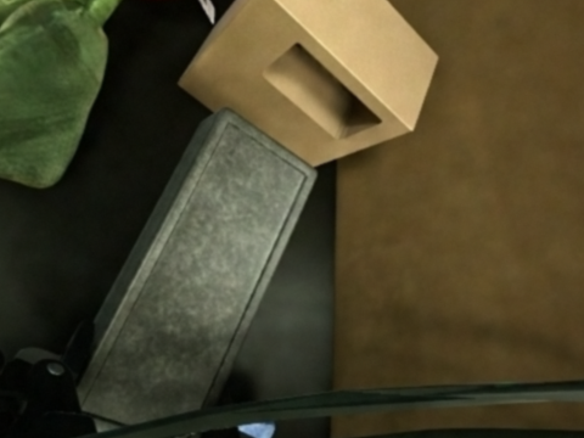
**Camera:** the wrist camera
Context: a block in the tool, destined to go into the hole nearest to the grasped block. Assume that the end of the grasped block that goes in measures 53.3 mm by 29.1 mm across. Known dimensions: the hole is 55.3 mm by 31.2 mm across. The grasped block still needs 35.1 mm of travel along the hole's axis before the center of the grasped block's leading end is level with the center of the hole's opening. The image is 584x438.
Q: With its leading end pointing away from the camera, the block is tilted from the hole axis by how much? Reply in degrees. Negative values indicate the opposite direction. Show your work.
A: Leading end at (259, 144)
50 mm back along its center line: (212, 243)
If it were straight, that would be at (211, 239)
The difference has a component of 4.4 px away from the camera
At about 0.65 px/mm, that's 4.4 / 0.65 = 6.8 mm
Its tail end leans asin(6.8 / 50) = 8° that way, so its leading end points toward the camera
Answer: -8
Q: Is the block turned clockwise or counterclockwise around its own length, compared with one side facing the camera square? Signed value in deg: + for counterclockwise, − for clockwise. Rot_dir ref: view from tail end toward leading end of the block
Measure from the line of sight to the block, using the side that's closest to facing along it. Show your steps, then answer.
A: Across its leading end, its midline runs from (213, 112) to (302, 173)
Square to the camera, that would run from (208, 119) to (310, 169)
So it's rolled about 20° clockwise
Answer: -20
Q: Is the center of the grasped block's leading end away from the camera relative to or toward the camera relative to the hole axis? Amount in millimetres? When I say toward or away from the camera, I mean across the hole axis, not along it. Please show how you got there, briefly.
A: Leading end at (259, 144), hole at (320, 97)
Gap along the axis ≈ 35.1 mm
Pushed straight in, it lands at (288, 88)
Its miss has a component of 6.0 px away from the camera
Scale that way ≈ 1.39 px/mm
Offset = 6.0 / 1.39 = 4.3 mm
Answer: 4.3 mm away
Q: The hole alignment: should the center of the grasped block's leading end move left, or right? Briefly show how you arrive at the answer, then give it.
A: Leading end at (259, 144), hole at (320, 97)
Gap along the axis ≈ 35.1 mm
Pushed straight in, it lands at (288, 88)
Its miss has a component of 32.2 px left
Scale that way ≈ 2.08 px/mm
Offset = 32.2 / 2.08 = 15.5 mm
Answer: right
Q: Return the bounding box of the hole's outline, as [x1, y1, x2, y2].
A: [259, 41, 383, 141]
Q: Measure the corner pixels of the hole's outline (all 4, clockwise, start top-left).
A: (259, 73), (297, 41), (383, 122), (338, 141)
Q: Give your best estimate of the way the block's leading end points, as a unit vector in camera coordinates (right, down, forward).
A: [0.42, -0.88, 0.23]
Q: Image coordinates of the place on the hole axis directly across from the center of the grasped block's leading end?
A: (293, 155)
